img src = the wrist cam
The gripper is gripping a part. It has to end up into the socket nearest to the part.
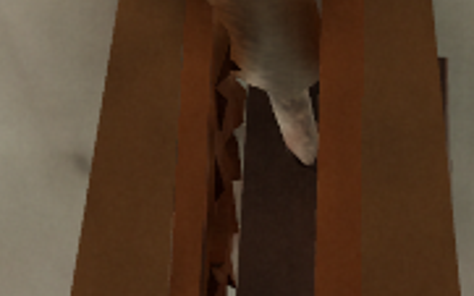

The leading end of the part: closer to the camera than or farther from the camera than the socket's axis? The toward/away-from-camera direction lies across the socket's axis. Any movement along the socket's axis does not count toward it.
closer

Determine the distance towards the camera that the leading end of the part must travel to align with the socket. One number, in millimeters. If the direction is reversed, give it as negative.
-3

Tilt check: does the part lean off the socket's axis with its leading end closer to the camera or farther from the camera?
closer

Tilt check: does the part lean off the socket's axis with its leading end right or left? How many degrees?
right, 0.5 deg
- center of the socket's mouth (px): (327, 147)
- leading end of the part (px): (308, 160)
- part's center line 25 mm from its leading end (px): (268, 26)
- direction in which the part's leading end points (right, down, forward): [0.09, 0.39, 0.92]
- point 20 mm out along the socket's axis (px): (309, 70)
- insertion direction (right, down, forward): [0.06, 0.31, 0.95]
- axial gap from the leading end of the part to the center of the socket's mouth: 8 mm
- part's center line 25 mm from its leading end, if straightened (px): (279, 56)
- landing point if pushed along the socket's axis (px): (316, 189)
